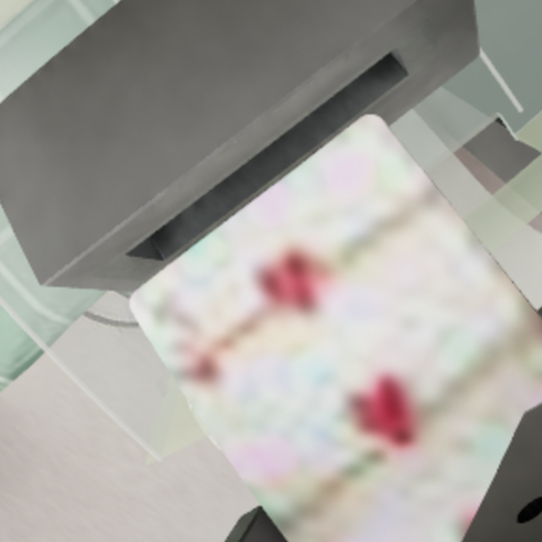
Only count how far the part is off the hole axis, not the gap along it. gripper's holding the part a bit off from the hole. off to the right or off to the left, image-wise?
to the left
